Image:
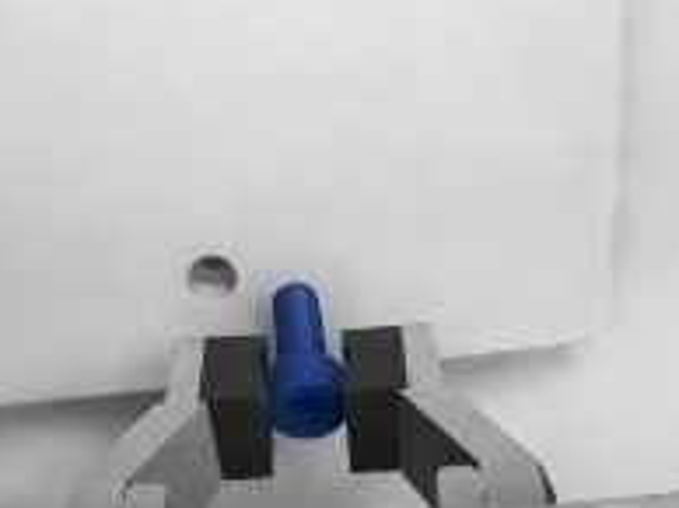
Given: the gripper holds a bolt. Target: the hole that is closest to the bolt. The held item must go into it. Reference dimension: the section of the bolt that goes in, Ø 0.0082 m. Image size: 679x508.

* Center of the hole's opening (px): (211, 279)
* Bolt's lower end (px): (295, 300)
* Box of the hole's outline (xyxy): [187, 257, 236, 301]
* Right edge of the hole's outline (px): (236, 278)
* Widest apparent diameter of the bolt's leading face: 47 px
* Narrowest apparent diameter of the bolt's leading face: 36 px
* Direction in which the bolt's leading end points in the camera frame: [-0.10, -0.65, 0.75]
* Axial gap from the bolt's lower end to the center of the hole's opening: 0.49 cm
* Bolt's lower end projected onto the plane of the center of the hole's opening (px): (294, 287)
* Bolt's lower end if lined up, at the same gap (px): (211, 291)
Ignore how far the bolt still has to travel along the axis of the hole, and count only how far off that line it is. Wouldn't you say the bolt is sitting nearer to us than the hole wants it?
No
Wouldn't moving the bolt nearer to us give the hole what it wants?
Yes
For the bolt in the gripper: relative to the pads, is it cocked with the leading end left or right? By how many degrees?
Left, 5 degrees
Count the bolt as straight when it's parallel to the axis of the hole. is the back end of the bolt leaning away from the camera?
yes
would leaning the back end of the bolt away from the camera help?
no
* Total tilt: 12 degrees
